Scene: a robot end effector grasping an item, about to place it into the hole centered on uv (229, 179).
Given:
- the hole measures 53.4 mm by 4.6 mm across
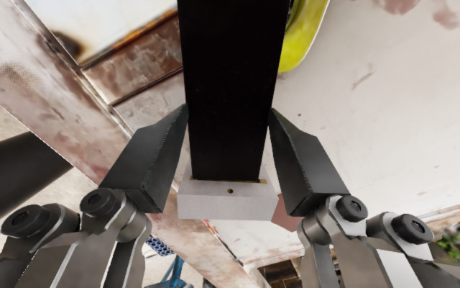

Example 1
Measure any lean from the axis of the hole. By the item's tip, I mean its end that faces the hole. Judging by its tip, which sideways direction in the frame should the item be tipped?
Left

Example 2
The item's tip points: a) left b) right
b

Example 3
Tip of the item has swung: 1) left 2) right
2

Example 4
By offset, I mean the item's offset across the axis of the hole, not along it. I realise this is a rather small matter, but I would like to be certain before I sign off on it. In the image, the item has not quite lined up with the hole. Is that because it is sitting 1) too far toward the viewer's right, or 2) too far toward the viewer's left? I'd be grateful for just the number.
2

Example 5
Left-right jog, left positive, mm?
-3 mm

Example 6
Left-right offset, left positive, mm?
3 mm

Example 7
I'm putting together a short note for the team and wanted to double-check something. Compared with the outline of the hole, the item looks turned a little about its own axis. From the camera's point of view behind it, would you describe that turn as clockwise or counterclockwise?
Clockwise

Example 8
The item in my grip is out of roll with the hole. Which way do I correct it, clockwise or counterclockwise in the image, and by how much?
Counterclockwise, by 2°.

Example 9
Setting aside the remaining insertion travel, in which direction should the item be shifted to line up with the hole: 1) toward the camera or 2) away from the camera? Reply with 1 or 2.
2

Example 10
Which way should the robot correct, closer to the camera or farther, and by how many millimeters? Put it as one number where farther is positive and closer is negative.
+5 mm
